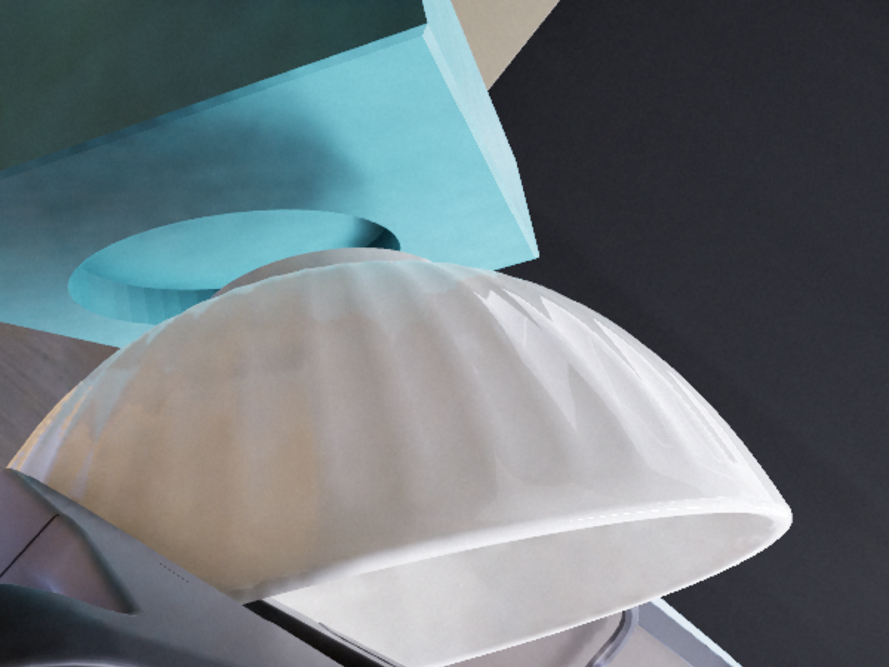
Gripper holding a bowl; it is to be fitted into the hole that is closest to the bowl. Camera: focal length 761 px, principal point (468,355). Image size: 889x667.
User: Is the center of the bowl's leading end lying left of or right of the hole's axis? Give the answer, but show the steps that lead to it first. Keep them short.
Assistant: Leading end at (331,327), hole at (245,276)
Gap along the axis ≈ 24.9 mm
Pushed straight in, it lands at (310,217)
Its miss has a component of 74.4 px right
Scale that way ≈ 4.38 px/mm
Offset = 74.4 / 4.38 = 17.0 mm
Final answer: Right
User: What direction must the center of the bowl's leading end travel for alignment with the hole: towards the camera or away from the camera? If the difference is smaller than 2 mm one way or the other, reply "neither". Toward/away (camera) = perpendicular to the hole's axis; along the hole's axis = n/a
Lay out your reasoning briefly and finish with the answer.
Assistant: Leading end at (331,327), hole at (245,276)
Gap along the axis ≈ 24.9 mm
Pushed straight in, it lands at (310,217)
Its miss has a component of 49.2 px towards the camera
Scale that way ≈ 1.54 px/mm
Offset = 49.2 / 1.54 = 31.9 mm
Final answer: Away
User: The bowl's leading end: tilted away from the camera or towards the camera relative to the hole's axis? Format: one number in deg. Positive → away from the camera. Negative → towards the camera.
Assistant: 15
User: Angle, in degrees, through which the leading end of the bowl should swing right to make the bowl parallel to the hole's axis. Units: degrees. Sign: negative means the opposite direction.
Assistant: -1
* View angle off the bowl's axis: 61°
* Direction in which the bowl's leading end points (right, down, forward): [-0.24, -0.87, 0.42]
